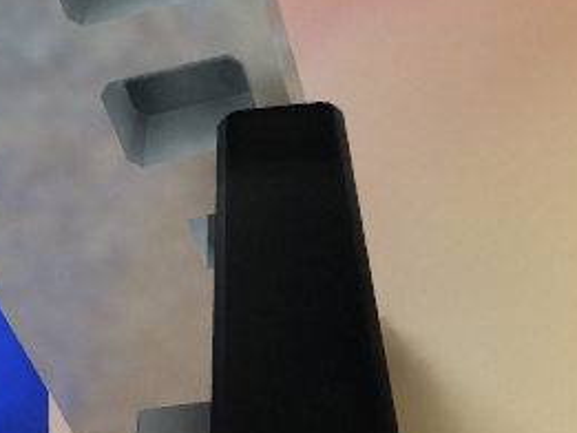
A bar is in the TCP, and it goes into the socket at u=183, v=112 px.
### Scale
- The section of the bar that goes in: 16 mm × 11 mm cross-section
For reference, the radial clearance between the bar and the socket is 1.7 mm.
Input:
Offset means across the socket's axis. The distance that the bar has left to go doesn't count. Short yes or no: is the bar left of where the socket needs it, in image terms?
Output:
No
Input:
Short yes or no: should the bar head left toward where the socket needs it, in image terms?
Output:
Yes
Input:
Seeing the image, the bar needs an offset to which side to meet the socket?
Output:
The left
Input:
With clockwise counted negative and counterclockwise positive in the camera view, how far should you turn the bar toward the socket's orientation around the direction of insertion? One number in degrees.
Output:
+8.7°
